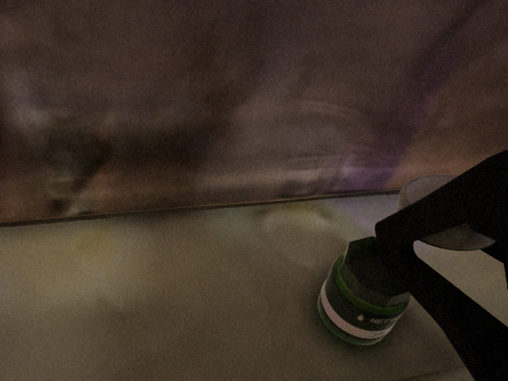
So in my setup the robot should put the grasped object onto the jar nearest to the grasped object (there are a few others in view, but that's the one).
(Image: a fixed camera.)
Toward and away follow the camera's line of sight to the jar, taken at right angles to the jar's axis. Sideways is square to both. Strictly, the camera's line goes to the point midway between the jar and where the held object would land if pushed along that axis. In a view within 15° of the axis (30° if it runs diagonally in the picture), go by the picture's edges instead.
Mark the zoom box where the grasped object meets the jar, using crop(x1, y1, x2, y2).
crop(258, 131, 508, 381)
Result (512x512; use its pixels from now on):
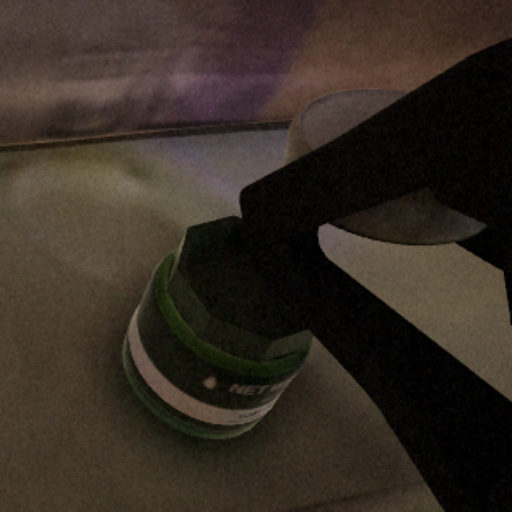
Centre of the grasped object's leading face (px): x=386, y=185
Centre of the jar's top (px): x=252, y=274
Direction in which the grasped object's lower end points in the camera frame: [0.04, 0.86, 0.50]
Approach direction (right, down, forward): [-0.18, 0.73, 0.66]
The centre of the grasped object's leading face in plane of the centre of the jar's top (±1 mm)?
No
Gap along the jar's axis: 21.0 mm
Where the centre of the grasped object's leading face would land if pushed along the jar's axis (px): x=331, y=268
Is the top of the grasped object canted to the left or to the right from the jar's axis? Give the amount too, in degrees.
17° left
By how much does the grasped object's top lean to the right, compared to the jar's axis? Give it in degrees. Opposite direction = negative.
-17
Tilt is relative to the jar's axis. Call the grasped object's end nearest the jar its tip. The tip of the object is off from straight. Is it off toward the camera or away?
toward
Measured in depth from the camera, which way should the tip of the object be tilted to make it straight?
Away from the camera
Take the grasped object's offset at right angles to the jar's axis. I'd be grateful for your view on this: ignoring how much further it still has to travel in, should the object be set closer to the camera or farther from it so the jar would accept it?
closer
